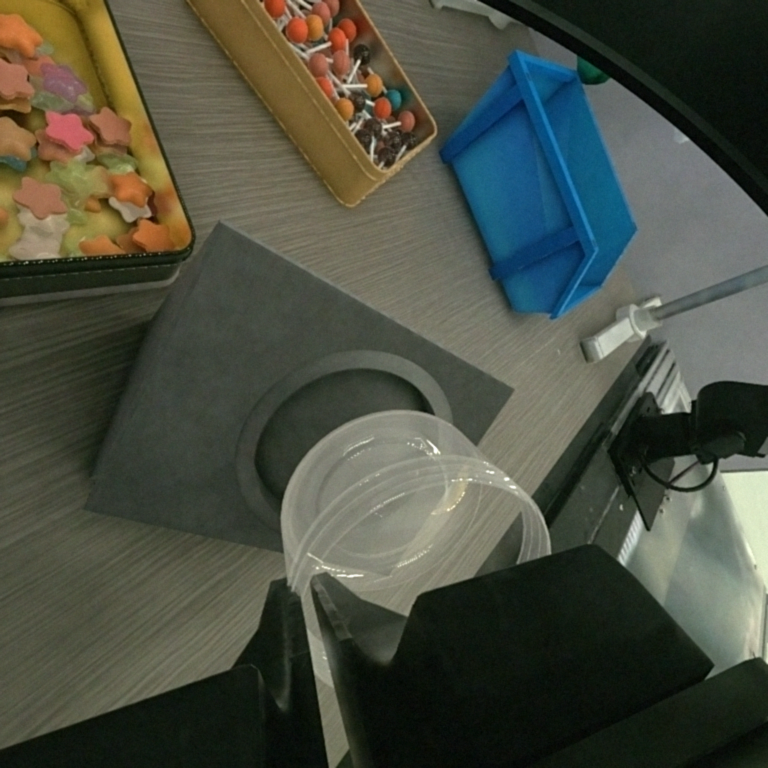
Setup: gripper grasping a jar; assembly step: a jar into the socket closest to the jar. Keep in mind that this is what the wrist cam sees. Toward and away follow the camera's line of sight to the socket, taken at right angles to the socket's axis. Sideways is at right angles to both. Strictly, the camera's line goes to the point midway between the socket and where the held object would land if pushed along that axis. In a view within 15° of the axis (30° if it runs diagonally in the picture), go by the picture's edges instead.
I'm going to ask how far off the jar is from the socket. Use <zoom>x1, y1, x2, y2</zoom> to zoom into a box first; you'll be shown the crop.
<zoom>210, 260, 580, 630</zoom>
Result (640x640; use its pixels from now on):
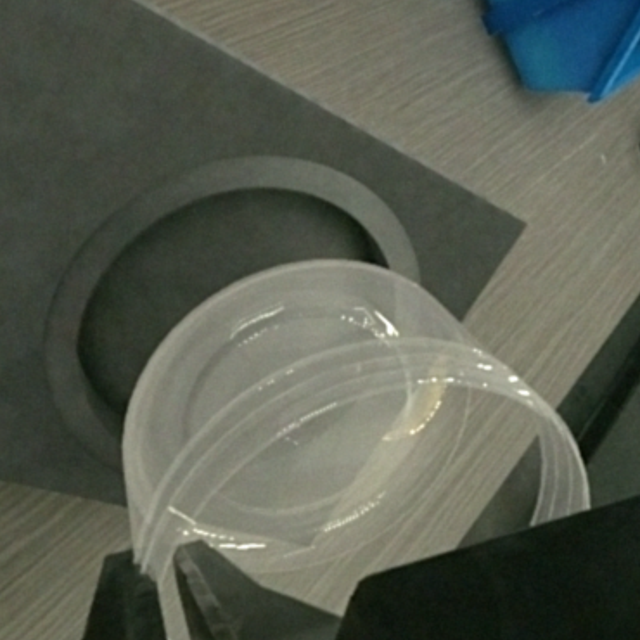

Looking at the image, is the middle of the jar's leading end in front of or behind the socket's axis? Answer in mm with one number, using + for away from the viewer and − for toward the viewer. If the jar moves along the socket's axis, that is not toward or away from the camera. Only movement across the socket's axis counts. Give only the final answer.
9.2

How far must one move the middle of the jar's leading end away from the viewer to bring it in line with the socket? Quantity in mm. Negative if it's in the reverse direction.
-9.2

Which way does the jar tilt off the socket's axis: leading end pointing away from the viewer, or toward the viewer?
away

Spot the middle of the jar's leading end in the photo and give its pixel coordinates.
(299, 409)

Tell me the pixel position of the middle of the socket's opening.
(246, 339)

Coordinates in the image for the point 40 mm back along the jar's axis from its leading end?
(361, 534)

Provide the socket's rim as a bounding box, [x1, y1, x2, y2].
[77, 188, 395, 470]

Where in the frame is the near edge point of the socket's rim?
(180, 206)

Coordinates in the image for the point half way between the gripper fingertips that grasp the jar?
(158, 541)

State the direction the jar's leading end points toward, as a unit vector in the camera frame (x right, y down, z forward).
[-0.29, -0.34, 0.89]

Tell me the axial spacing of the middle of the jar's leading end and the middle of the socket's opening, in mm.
21.8 mm

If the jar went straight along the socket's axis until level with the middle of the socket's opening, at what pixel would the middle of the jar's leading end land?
(273, 358)

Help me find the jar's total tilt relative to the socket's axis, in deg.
3°
